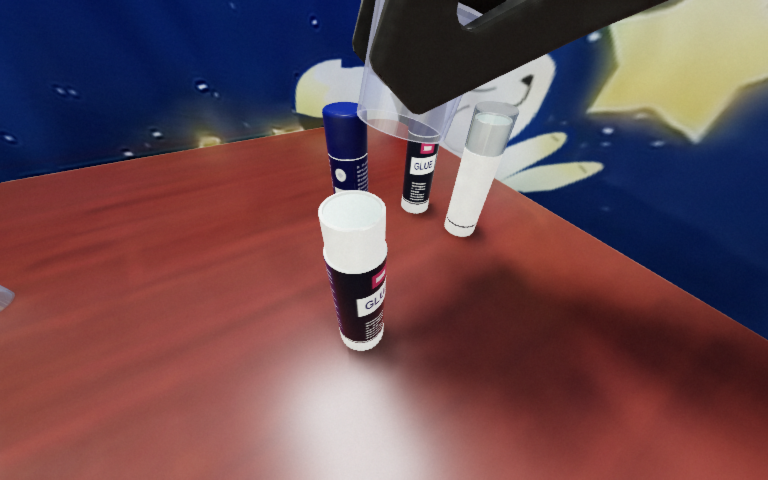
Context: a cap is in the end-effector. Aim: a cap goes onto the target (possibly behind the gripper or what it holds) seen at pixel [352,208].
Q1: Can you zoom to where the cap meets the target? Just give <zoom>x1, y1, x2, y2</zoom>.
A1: <zoom>280, 20, 570, 310</zoom>
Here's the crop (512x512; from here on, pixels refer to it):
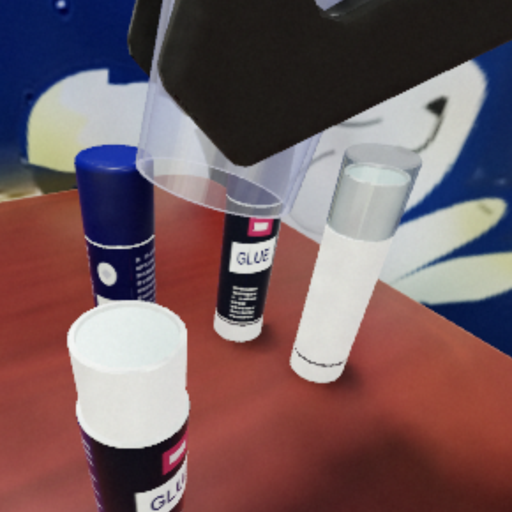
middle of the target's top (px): x=127, y=332
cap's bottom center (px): x=214, y=185
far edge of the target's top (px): x=131, y=299
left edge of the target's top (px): x=67, y=332
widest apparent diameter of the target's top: 120 px
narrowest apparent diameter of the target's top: 73 px
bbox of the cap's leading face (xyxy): [134, 156, 290, 219]
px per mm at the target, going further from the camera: 3.3
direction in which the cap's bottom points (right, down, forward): [-0.25, 0.75, 0.62]
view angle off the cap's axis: 77 degrees

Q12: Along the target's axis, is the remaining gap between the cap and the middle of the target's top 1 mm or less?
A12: no
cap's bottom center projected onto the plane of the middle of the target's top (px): x=204, y=319

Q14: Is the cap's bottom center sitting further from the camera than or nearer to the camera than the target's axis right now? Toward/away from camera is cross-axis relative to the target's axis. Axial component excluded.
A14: further

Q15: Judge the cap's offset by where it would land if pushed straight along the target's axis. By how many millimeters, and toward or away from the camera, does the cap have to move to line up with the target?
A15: 4.5 mm toward the camera.

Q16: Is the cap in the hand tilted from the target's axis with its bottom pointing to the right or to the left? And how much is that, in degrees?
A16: left, 13 degrees

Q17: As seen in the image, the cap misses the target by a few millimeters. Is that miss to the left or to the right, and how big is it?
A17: To the right, 14.8 mm

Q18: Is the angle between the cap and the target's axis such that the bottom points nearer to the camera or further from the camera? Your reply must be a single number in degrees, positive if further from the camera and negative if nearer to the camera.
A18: -5
